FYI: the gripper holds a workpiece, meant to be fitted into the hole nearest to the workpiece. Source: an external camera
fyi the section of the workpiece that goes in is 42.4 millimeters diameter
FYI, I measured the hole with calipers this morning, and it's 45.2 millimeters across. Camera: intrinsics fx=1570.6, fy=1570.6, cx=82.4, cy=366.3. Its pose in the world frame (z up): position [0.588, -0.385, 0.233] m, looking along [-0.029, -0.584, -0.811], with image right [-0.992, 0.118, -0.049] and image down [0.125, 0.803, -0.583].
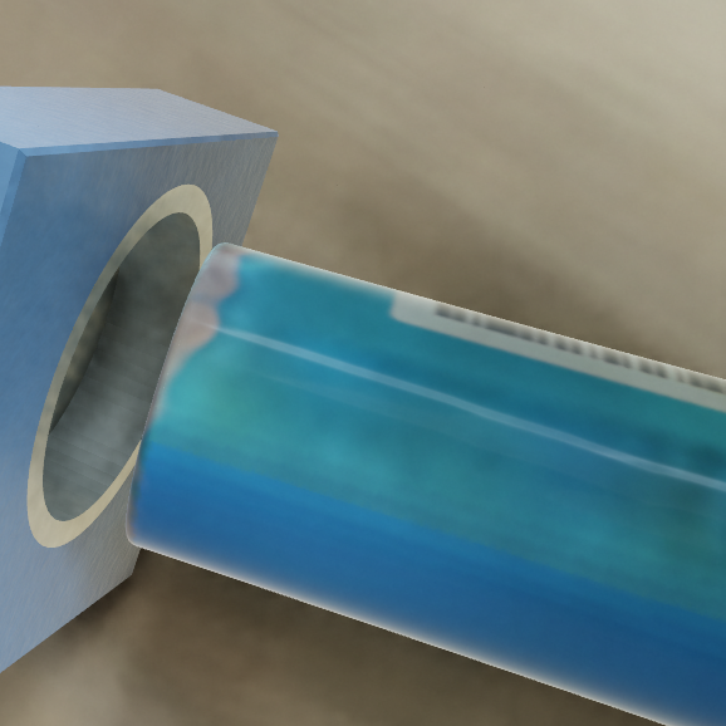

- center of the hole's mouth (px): (125, 368)
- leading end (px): (172, 391)
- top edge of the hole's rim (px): (190, 216)
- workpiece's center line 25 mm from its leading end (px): (352, 446)
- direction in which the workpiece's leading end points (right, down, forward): [-0.94, -0.29, 0.17]
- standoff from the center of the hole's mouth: 7.6 mm
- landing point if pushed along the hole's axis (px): (122, 370)
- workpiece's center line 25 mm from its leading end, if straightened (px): (344, 463)
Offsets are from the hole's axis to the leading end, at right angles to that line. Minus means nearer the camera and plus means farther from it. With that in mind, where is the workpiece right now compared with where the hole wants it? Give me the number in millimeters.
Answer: -1.1 mm
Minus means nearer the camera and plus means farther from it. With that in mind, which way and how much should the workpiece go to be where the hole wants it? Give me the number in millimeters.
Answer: +1.1 mm
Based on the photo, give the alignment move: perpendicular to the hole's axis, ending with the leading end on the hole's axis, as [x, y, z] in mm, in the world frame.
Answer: [-0.5, -0.7, -0.7]
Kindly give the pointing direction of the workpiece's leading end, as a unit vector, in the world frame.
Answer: [0.89, -0.44, 0.08]
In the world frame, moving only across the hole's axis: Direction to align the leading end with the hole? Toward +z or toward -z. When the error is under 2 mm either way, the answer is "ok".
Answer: ok
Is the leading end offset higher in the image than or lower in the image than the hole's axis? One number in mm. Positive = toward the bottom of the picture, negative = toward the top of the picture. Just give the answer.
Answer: +0.4
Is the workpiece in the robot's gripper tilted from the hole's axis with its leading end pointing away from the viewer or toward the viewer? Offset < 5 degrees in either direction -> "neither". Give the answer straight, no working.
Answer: toward
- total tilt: 11 degrees
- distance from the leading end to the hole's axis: 1.2 mm
